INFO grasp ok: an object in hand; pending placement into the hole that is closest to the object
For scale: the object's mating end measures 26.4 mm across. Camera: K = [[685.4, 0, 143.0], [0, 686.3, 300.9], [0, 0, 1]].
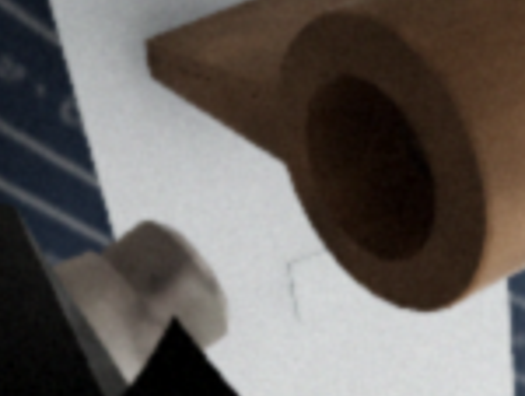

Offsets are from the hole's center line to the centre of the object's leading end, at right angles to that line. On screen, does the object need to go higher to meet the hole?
Yes

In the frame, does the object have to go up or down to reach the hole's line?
It has to go up in the frame.

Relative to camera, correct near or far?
Near

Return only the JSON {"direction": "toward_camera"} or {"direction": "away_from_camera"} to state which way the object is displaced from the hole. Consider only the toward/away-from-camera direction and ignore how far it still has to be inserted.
{"direction": "away_from_camera"}

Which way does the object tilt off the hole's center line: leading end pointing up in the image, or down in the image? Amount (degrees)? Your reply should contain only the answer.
10° up

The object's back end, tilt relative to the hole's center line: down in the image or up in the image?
down
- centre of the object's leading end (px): (192, 272)
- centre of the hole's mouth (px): (363, 171)
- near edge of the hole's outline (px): (421, 142)
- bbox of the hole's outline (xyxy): [305, 74, 435, 260]
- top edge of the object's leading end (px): (154, 217)
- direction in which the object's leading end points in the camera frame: [0.80, -0.57, 0.22]
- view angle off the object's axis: 73°
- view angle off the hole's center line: 58°
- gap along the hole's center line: 24.1 mm
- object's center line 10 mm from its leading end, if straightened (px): (136, 299)
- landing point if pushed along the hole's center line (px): (317, 213)
